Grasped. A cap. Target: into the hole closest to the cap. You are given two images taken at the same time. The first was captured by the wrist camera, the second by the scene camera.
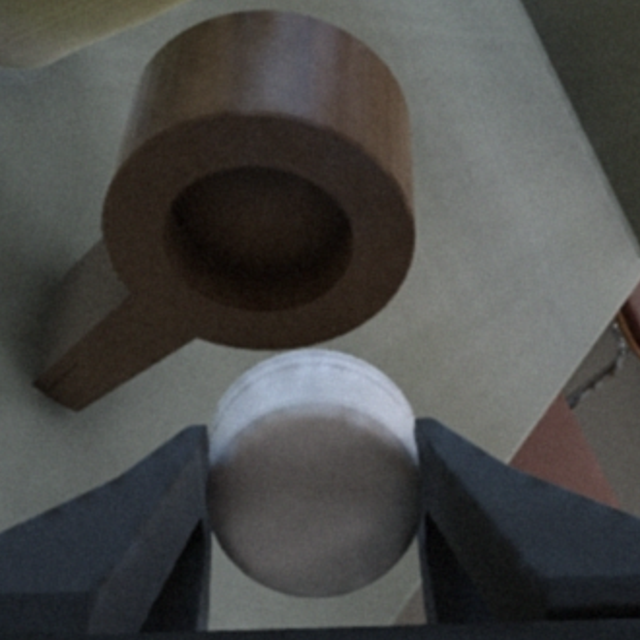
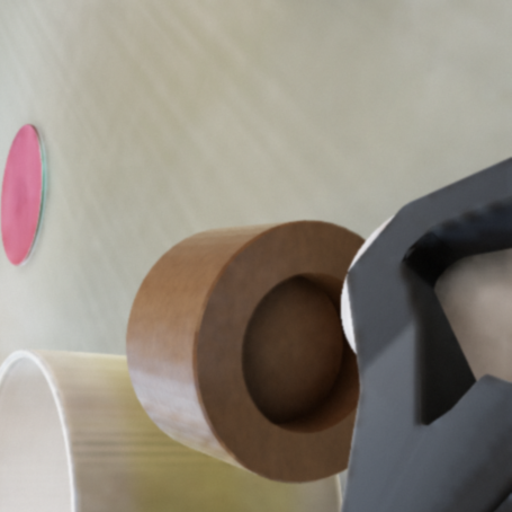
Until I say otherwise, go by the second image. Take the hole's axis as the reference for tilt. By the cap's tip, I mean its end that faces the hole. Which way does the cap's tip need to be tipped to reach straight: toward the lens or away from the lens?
Toward the lens, by 16.6°.
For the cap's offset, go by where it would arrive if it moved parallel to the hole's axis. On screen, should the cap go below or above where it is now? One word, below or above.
below
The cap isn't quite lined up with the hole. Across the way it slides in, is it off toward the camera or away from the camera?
toward
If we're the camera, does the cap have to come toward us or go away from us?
away from us
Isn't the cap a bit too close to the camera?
Yes
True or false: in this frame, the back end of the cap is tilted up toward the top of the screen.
False
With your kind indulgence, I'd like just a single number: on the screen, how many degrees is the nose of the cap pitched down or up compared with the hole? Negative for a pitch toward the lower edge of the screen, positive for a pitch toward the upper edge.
+19.8°
